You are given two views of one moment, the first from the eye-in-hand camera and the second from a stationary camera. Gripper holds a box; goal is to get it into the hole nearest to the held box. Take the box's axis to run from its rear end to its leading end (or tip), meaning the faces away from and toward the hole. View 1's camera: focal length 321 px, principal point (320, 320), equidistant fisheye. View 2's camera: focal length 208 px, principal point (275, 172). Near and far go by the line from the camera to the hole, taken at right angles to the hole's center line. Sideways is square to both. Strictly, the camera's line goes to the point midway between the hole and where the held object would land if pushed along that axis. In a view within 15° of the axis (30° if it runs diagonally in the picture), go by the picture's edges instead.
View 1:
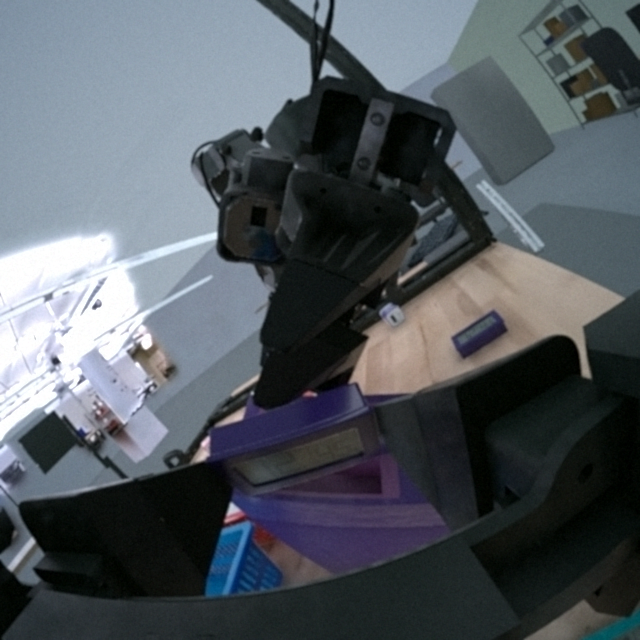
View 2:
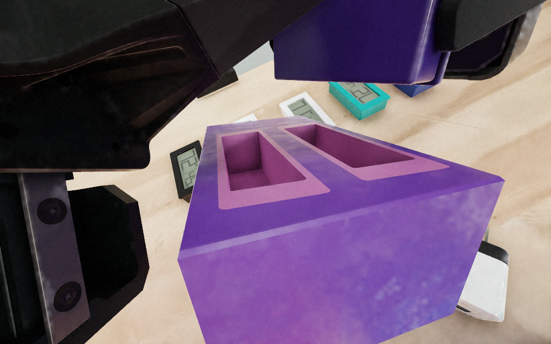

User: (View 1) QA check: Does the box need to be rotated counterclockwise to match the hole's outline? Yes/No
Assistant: No

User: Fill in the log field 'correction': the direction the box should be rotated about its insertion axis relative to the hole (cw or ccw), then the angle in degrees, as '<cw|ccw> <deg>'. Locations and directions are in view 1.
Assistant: cw 20

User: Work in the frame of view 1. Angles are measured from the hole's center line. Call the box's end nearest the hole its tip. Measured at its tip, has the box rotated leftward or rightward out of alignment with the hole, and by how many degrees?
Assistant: Rightward, 4°

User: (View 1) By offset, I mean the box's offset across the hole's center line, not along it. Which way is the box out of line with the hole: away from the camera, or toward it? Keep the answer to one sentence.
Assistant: It is out of line toward the camera.

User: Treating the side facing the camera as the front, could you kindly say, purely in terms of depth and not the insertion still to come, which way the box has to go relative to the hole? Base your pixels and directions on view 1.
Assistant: Toward the back

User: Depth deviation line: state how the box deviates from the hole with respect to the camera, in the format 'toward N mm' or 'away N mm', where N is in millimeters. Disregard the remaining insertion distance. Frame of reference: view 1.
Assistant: toward 3 mm
